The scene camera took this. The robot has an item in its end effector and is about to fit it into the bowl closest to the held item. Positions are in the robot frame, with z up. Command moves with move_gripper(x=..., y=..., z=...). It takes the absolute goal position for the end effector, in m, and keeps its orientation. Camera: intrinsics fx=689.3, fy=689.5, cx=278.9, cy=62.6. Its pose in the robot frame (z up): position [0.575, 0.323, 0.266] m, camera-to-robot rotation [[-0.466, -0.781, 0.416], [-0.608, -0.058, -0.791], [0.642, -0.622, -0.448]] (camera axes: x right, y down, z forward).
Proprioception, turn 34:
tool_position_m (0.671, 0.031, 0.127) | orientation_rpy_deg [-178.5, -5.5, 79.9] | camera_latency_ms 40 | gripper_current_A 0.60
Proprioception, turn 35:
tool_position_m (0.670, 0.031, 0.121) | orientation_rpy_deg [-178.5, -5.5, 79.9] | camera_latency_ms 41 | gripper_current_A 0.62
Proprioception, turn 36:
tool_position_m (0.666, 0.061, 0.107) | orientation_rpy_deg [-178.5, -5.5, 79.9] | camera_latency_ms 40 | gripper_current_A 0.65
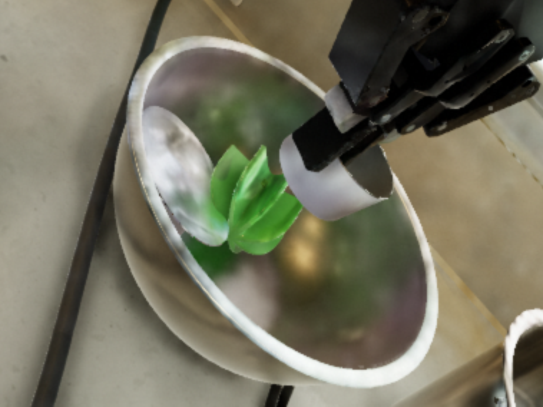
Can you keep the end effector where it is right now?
move_gripper(x=0.666, y=0.061, z=0.107)
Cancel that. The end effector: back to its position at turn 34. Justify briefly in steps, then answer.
Now at (0.666, 0.061, 0.107)
Move by (0.005, -0.030, 0.020)
x: 0.666 + 0.005 = 0.671
y: 0.061 - 0.030 = 0.031
z: 0.107 + 0.020 = 0.127
=> move_gripper(x=0.671, y=0.031, z=0.127)
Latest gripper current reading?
0.65 A
